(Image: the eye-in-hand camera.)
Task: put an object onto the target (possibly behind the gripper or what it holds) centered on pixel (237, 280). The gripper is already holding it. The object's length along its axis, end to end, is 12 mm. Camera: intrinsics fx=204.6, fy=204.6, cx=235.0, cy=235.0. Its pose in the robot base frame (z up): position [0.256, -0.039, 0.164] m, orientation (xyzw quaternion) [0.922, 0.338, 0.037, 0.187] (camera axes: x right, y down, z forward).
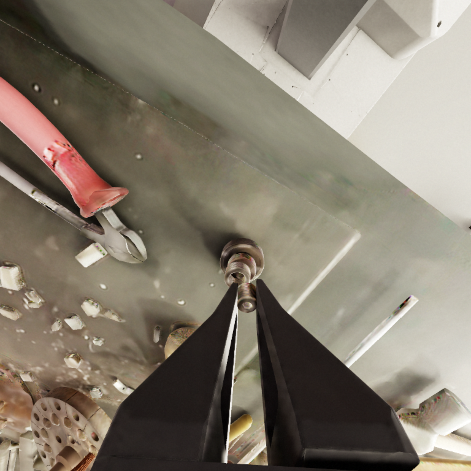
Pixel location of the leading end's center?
(247, 289)
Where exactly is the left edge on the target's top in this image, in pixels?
(223, 279)
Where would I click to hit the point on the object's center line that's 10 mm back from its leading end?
(247, 302)
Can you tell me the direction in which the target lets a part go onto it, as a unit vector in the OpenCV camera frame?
[0.06, -0.37, 0.93]
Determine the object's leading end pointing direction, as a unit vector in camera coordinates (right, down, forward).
[0.04, -0.48, 0.88]
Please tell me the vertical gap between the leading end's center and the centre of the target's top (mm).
6.2
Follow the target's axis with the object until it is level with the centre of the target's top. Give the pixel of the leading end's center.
(247, 282)
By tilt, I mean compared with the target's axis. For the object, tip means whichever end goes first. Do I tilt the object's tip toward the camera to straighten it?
No.
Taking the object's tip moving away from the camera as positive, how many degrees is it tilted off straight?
-7°
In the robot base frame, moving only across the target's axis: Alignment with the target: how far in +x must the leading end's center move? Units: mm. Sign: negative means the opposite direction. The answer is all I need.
-5.8
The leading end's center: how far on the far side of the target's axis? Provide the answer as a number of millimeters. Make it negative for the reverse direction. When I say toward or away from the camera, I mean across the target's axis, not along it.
1.7
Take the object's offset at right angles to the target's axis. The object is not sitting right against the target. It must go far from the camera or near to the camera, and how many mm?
Near to the camera, by 1.7 mm.
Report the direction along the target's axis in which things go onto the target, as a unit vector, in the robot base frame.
[0.00, 0.00, -1.00]
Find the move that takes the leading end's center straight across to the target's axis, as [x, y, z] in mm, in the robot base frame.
[-5.8, -2.4, 0.0]
